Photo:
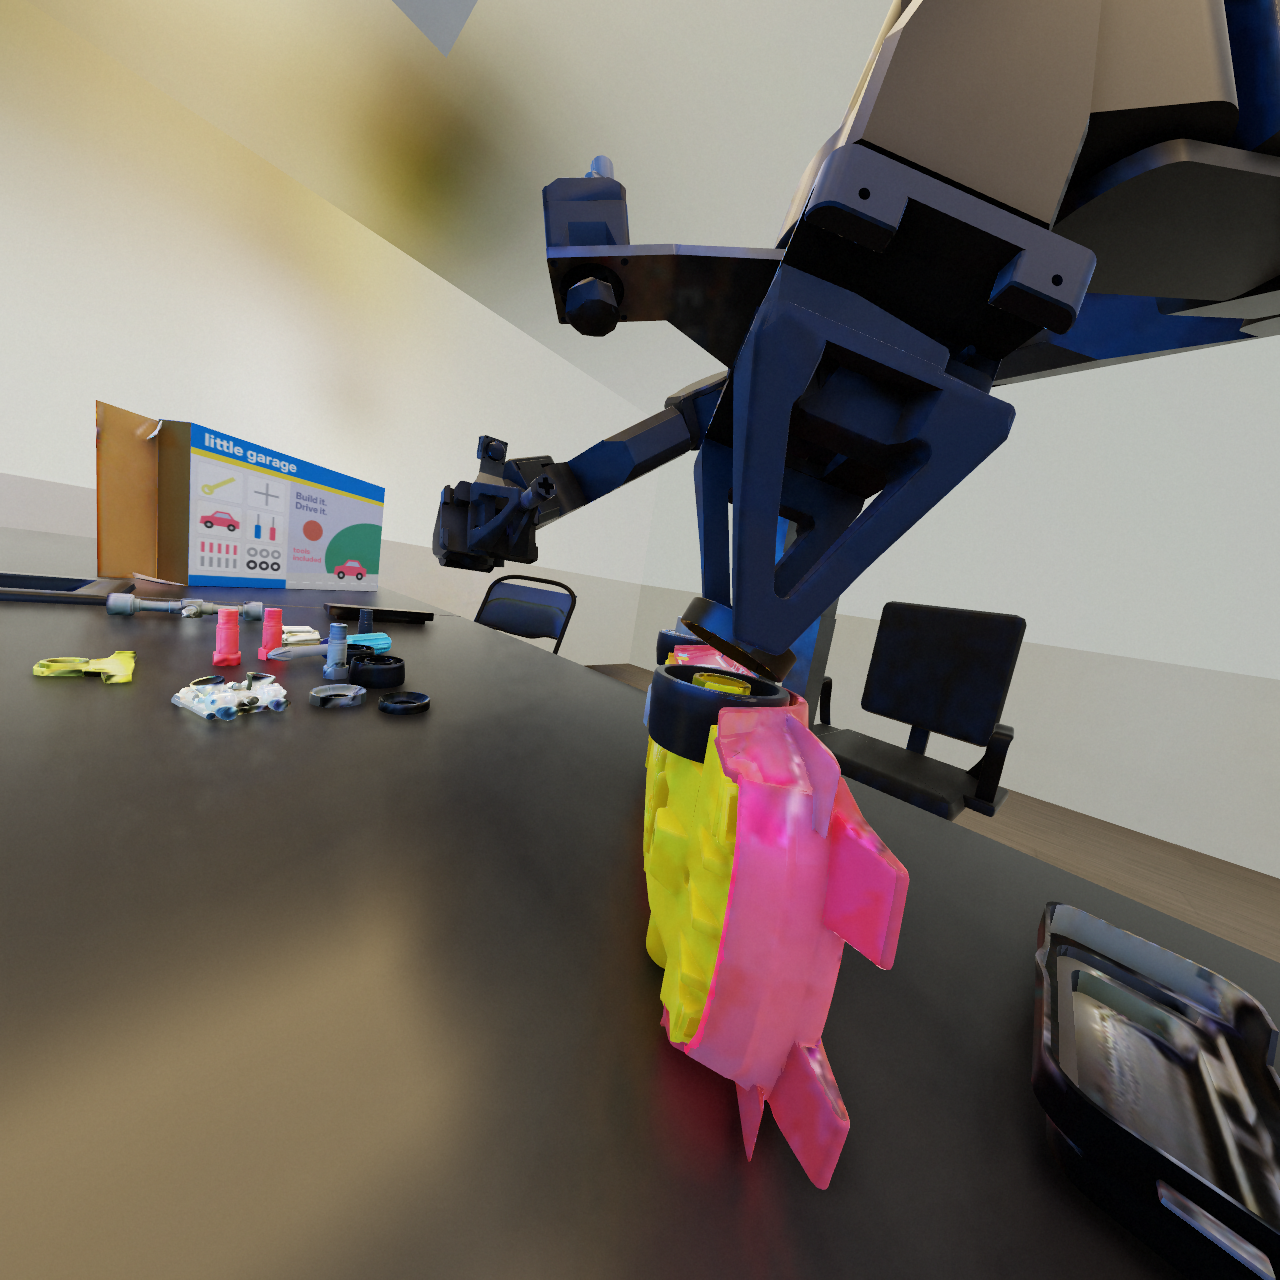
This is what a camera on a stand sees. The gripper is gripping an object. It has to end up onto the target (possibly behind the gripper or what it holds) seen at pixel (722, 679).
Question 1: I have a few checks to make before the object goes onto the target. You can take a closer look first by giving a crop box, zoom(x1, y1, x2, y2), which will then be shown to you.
zoom(600, 590, 800, 790)
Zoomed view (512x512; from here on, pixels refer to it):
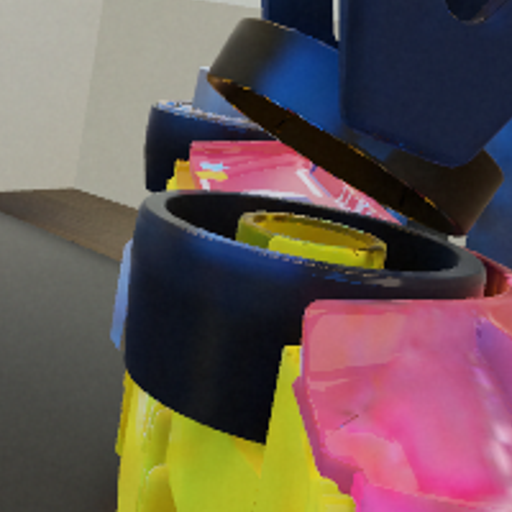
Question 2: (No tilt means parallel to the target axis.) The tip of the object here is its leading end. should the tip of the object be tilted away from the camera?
yes
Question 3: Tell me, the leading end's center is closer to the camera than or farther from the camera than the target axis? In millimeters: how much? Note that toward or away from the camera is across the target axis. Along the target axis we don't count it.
6.1 mm closer
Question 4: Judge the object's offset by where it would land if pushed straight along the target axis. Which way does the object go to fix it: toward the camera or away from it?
Away from the camera, 6.1 mm.
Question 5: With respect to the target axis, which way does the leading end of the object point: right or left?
left
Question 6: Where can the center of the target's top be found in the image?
(312,229)
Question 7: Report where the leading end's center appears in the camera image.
(329,156)
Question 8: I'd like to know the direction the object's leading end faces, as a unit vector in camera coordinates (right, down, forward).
[-0.55, 0.84, -0.02]
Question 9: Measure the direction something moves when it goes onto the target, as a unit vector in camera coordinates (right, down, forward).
[-0.16, 0.98, 0.12]
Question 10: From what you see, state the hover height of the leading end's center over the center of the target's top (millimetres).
11.1
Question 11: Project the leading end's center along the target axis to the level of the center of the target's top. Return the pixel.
(314,239)
